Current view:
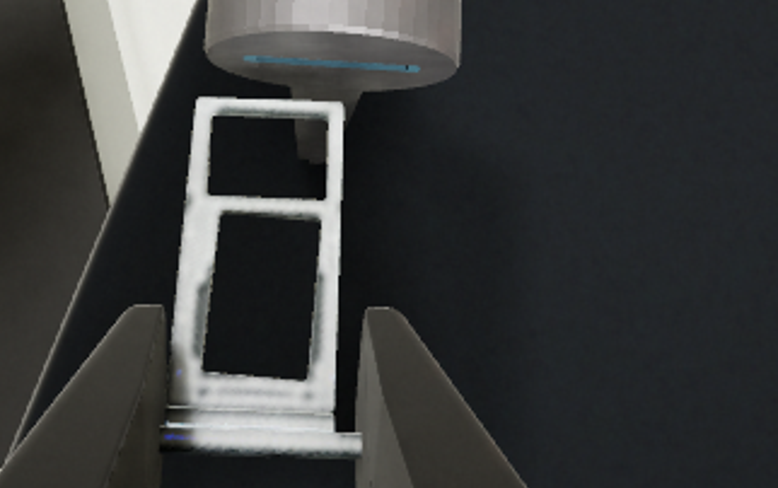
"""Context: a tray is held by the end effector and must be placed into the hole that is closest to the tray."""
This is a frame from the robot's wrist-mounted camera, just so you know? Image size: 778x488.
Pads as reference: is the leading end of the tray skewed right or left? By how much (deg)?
Right, 1°
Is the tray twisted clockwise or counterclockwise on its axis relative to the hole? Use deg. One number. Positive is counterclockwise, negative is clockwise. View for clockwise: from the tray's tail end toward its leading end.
-1
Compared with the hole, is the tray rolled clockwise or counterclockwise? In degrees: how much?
Clockwise, 1°
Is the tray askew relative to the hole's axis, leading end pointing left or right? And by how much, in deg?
Left, 1°
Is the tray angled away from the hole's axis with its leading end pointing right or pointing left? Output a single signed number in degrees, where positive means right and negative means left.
-1
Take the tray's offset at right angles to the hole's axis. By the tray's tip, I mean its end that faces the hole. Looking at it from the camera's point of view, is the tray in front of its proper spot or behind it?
front
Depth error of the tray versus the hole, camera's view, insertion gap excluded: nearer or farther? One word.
nearer
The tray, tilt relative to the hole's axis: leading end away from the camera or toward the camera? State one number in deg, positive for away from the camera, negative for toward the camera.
8
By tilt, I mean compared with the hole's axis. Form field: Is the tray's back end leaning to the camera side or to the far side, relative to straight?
The back end leans 8° to the camera side.
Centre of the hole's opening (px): [331, 63]
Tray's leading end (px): [270, 100]
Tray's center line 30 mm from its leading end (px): [252, 422]
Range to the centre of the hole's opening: 12.3 cm
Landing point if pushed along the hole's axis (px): [273, 52]
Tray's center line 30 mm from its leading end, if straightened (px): [245, 423]
